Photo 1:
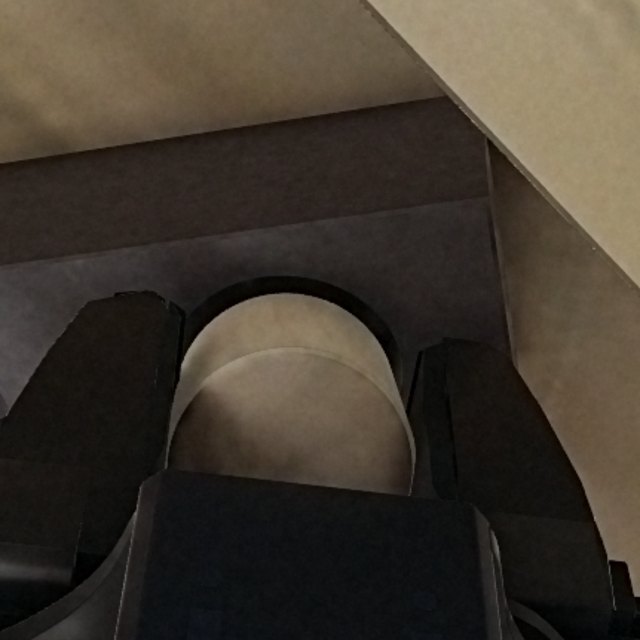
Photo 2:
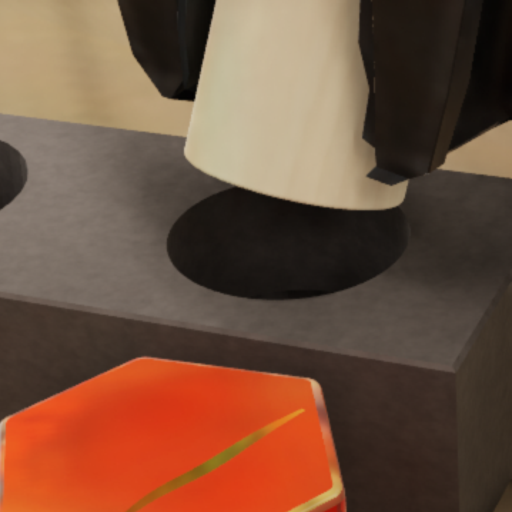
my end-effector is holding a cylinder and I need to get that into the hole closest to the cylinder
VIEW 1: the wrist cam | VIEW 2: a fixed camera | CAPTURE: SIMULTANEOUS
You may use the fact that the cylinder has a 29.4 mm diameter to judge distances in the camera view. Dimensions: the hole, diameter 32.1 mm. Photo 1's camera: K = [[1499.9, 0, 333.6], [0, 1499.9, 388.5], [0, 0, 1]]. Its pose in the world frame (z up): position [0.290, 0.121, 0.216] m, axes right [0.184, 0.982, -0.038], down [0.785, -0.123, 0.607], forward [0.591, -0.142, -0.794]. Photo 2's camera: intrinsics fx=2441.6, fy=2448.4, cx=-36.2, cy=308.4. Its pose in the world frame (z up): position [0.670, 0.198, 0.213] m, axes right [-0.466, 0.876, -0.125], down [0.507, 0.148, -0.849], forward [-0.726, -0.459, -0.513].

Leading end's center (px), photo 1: (285, 399)
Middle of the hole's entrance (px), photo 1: (287, 373)
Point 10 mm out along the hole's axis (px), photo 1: (282, 417)
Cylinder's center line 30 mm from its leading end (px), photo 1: (290, 471)
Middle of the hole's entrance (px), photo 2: (287, 236)
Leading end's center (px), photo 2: (292, 177)
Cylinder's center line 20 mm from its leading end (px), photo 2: (326, 28)
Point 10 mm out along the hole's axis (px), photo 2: (283, 169)
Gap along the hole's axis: 8 mm
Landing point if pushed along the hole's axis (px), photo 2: (296, 231)
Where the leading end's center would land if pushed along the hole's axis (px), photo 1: (289, 363)

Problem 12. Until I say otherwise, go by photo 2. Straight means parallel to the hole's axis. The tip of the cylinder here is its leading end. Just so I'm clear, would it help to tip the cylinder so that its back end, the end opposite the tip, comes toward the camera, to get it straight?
Yes

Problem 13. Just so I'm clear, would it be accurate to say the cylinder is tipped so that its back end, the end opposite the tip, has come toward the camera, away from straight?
No

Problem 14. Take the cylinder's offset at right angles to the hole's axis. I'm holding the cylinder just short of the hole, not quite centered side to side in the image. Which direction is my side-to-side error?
Rightward.

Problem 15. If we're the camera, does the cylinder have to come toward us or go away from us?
toward us

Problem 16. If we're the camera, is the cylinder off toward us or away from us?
away from us

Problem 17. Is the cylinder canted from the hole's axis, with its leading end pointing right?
No

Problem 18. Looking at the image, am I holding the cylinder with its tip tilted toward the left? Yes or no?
Yes
